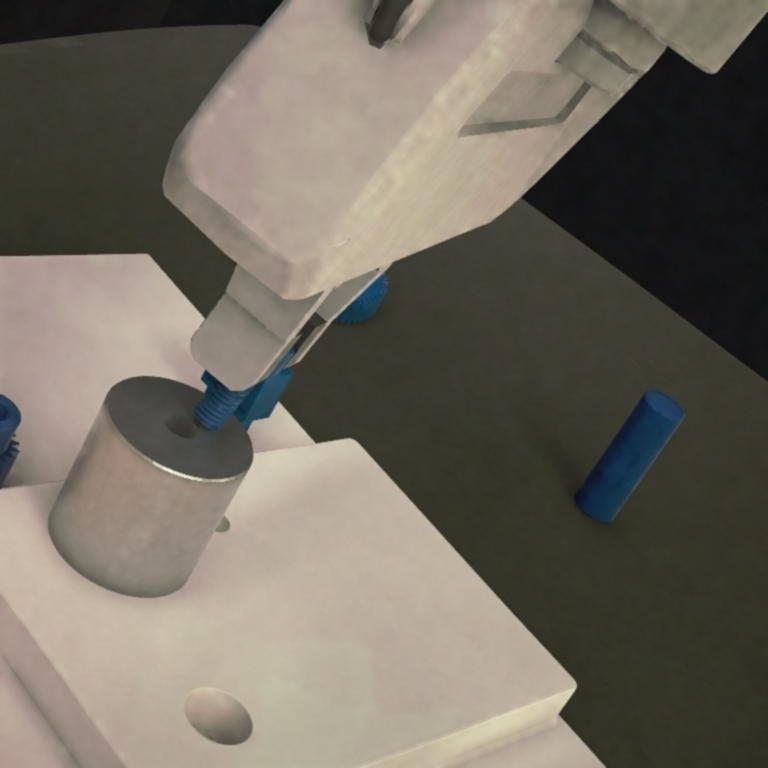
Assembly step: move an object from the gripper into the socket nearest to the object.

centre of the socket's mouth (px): (181, 426)
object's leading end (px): (206, 419)
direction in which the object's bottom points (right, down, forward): [-0.61, 0.72, 0.32]
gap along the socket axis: 1.1 mm
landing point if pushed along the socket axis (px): (204, 422)
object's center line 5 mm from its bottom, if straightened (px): (214, 403)
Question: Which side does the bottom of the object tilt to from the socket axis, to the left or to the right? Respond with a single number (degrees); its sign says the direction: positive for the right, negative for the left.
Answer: -10
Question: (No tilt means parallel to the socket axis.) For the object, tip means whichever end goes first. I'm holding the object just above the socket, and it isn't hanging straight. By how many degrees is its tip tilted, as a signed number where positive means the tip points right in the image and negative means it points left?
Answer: -10°
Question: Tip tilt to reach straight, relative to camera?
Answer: 8° away from the camera.
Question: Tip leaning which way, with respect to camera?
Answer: Toward the camera.
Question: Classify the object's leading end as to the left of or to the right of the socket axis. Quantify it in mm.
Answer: right, 4.5 mm
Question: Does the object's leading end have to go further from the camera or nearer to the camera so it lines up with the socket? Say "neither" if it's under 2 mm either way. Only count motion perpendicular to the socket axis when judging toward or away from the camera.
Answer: nearer
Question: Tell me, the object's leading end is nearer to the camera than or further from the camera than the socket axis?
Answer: further
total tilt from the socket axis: 13°
